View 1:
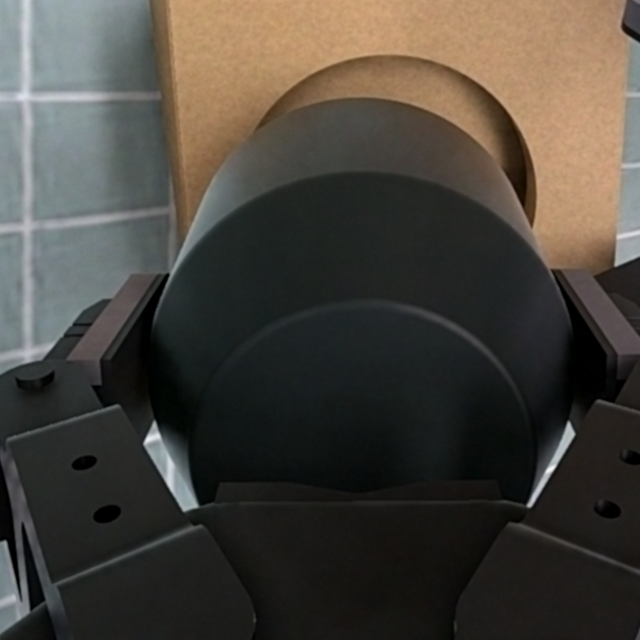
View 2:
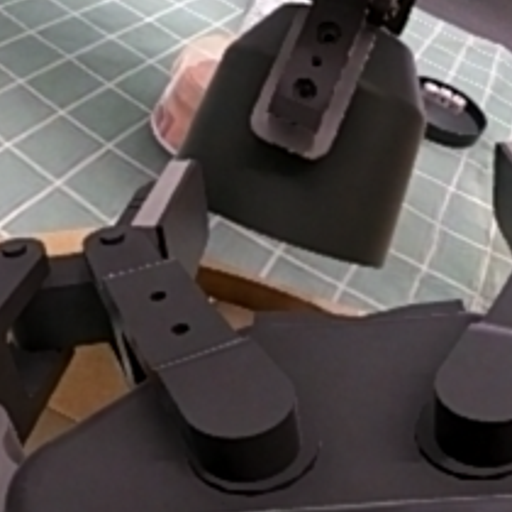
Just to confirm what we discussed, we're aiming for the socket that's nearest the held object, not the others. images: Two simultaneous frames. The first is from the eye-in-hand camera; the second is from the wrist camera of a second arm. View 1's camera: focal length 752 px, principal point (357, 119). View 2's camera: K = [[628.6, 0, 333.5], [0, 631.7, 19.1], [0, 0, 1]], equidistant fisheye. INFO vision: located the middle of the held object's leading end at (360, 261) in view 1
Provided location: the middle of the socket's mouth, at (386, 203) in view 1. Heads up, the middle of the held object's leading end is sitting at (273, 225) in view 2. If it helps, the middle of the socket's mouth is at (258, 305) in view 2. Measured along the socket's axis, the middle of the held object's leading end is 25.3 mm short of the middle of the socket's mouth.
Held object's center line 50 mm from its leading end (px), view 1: (362, 385)
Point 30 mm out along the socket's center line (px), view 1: (391, 250)
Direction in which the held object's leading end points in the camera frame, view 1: [0.00, -0.22, 0.98]
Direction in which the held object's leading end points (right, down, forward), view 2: [-0.35, 0.91, -0.24]
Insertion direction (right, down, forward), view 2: [-0.33, 0.91, -0.25]
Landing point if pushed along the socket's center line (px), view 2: (248, 296)
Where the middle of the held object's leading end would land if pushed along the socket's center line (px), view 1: (359, 220)

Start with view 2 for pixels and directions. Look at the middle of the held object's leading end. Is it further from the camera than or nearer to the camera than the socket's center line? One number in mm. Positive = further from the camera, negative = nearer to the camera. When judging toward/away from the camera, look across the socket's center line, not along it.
7

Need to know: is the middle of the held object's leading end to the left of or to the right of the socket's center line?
Left

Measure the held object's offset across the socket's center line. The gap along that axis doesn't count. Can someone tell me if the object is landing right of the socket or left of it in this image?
It's landing left of it.
